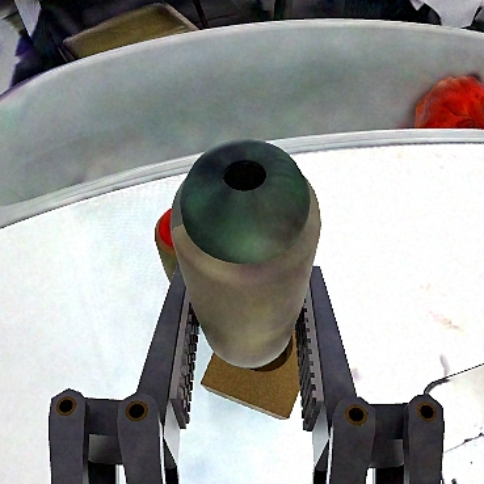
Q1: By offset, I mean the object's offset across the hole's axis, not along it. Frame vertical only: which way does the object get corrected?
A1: Toward the top
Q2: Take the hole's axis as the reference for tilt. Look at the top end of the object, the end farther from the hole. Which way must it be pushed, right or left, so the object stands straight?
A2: Right
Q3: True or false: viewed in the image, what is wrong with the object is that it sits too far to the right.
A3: False
